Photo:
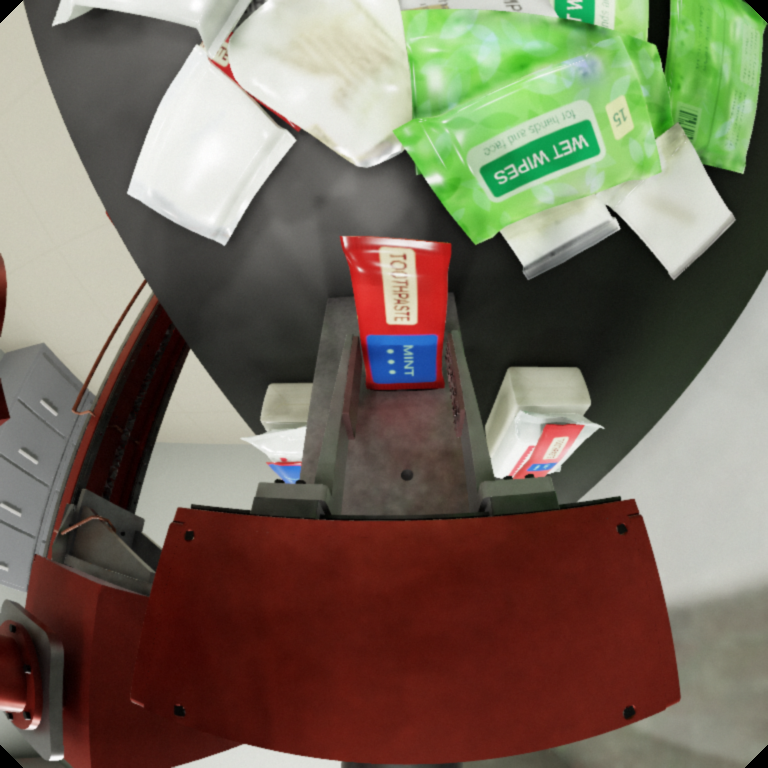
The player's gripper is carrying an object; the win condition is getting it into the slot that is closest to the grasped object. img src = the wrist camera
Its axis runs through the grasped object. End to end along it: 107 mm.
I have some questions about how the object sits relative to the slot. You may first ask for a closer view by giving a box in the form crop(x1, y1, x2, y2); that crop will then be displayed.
crop(280, 230, 520, 470)
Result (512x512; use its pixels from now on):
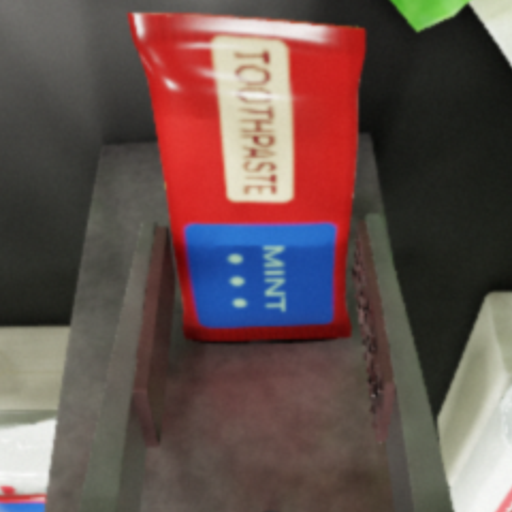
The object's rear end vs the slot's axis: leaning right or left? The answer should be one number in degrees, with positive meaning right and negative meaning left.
-1
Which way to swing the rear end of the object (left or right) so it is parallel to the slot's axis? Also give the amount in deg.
1° right
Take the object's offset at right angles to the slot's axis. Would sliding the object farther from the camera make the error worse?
No
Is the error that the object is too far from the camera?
No
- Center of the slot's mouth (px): (267, 334)
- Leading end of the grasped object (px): (267, 338)
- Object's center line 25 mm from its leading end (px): (264, 283)
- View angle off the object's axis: 36°
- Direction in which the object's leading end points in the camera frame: [0.09, 0.59, 0.80]
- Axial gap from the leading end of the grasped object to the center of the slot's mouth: 1.5 mm
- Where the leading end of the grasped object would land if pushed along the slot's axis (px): (267, 341)
